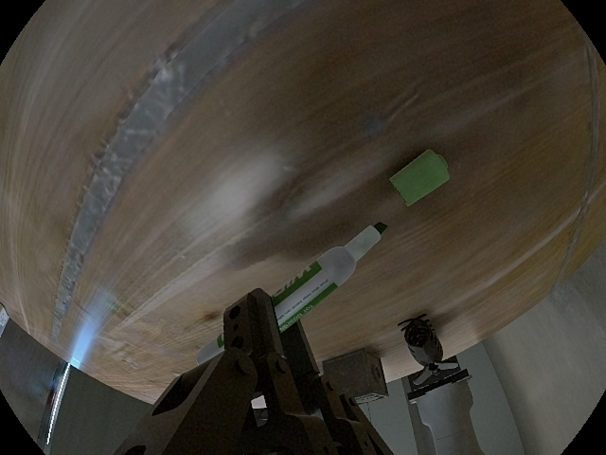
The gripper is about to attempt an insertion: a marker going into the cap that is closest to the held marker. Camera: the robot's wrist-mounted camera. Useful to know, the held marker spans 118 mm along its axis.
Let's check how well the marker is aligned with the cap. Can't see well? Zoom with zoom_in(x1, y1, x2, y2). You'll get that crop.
zoom_in(320, 140, 460, 280)
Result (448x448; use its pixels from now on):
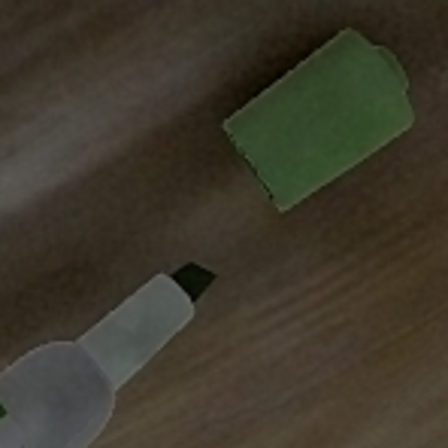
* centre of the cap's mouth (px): (252, 168)

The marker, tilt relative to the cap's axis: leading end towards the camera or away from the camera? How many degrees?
20° away

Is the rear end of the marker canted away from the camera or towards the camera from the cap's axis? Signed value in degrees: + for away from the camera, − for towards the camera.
-20

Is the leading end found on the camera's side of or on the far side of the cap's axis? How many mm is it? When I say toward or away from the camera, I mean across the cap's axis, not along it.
Unclear from this view: somewhere between 17.0 mm to the camera's side and 12.0 mm to the far side. I'd look again from closer, or from another side.
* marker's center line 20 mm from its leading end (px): (113, 357)
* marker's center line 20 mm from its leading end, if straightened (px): (104, 339)

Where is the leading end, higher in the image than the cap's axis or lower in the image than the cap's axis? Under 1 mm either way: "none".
lower

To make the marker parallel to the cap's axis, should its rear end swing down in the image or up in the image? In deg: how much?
7° up
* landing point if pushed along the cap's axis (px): (285, 218)
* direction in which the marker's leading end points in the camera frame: [0.77, -0.64, 0.00]
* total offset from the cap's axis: 8.8 mm
